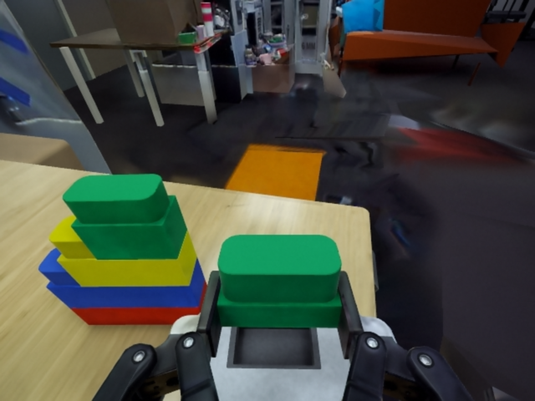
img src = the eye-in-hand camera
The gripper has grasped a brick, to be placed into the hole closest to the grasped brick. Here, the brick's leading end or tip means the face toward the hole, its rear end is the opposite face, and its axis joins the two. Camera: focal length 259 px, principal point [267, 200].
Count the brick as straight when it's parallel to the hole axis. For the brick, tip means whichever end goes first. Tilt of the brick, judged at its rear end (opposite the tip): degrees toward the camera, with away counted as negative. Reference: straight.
-9°

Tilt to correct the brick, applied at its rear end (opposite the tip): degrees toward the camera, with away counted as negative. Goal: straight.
9°

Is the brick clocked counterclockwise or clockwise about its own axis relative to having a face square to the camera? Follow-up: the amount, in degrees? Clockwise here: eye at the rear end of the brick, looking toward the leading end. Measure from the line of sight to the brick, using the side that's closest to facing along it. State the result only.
0°

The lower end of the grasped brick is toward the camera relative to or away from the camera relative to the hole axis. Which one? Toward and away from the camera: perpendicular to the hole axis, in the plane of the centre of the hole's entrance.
toward
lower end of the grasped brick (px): [279, 302]
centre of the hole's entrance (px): [273, 342]
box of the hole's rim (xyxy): [232, 321, 314, 365]
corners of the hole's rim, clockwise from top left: [237, 321], [310, 322], [314, 365], [232, 364]
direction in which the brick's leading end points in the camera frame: [0.03, 0.84, 0.54]
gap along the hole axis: 93 mm
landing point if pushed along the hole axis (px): [279, 357]
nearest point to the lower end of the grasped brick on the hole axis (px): [270, 284]
